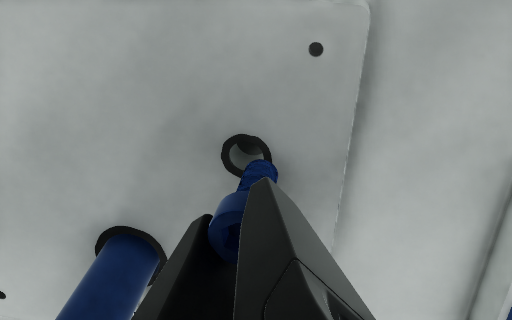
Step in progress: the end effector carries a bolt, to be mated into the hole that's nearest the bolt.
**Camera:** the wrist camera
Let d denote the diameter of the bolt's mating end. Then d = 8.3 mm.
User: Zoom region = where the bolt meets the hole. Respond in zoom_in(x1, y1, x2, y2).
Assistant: zoom_in(210, 70, 330, 190)
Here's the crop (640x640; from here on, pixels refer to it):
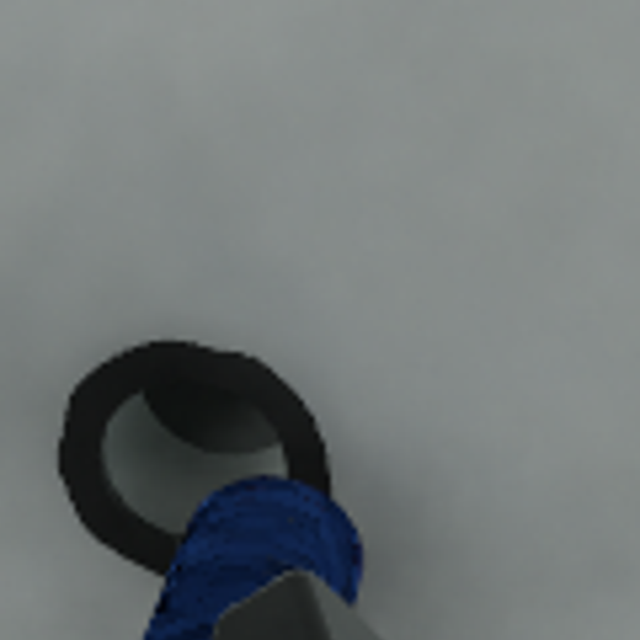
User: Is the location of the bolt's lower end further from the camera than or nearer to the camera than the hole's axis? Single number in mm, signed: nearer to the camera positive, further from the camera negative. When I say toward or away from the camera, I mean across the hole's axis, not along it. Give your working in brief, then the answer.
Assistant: Leading end at (273, 552), hole at (192, 465)
Gap along the axis ≈ 4.5 mm
Pushed straight in, it lands at (287, 506)
Its miss has a component of 8.5 px further from the camera
Scale that way ≈ 18.7 px/mm
Offset = 8.5 / 18.7 = 0.5 mm
Final answer: -0.5
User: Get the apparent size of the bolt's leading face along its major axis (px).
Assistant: 182 px
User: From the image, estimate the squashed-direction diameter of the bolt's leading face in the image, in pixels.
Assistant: 159 px
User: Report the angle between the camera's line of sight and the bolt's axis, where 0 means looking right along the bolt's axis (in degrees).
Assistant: 28 deg
